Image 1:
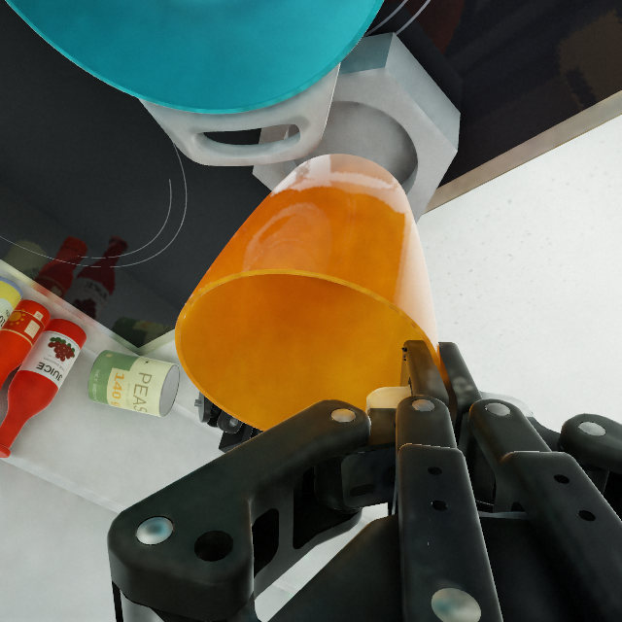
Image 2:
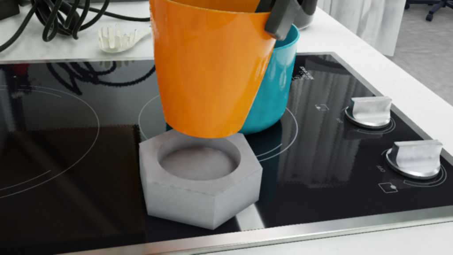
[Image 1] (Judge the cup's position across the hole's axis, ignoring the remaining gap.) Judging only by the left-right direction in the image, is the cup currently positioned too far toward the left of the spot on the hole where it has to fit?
No
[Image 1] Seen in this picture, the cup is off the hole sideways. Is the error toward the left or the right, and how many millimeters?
Toward the right, 2.8 mm
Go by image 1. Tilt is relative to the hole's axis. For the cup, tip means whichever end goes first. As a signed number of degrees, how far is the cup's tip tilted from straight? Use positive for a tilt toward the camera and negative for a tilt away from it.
-5.1°
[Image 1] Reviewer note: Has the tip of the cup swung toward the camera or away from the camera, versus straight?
The tip has swung 5.1° away from the camera.
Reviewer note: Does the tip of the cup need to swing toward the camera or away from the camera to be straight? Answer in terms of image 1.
The tip needs to swing 5.1° toward the camera.
